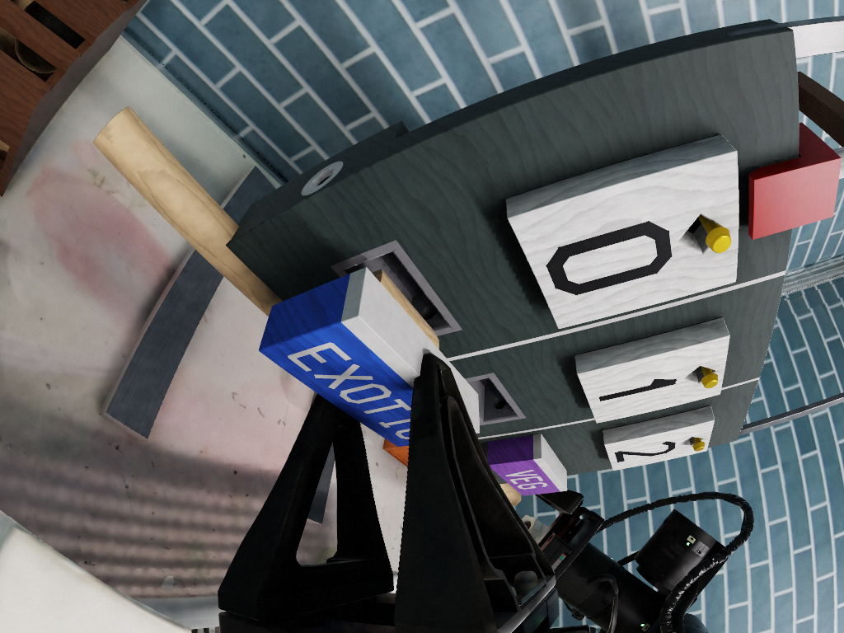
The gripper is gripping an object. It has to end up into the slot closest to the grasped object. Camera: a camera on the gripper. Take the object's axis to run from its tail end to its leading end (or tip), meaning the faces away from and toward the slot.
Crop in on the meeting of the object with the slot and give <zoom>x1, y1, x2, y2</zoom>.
<zoom>270, 220, 540, 490</zoom>
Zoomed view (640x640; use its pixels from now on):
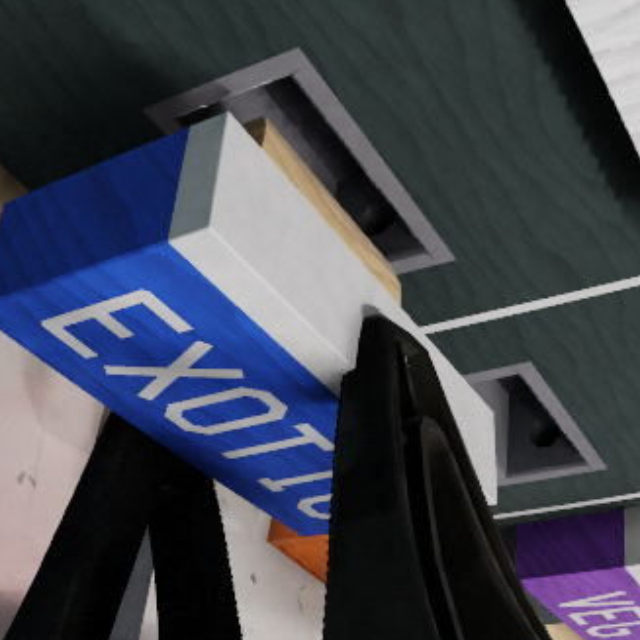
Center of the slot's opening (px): (307, 187)
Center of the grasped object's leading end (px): (288, 210)
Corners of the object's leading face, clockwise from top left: (168, 148), (265, 110), (394, 264), (306, 290)
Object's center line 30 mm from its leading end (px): (271, 385)
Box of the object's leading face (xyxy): [168, 110, 394, 290]
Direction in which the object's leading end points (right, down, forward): [0.03, -0.78, 0.62]
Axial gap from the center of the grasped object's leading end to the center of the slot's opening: 7.7 mm
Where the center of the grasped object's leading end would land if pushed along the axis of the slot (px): (295, 172)
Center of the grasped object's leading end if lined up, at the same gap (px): (300, 225)
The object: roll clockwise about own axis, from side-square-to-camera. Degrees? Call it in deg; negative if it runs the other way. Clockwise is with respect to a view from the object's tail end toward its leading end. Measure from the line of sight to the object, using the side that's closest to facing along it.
-35
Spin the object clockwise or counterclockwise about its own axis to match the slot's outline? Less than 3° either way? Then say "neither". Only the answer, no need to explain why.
neither
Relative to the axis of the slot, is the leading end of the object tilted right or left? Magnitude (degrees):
Left, 5°
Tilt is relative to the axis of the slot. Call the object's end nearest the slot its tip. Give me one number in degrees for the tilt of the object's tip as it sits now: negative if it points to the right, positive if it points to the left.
+5°
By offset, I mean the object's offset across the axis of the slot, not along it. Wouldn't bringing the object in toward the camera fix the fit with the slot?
No
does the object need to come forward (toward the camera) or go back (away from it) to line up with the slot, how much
back, 3.0 mm
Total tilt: 5°
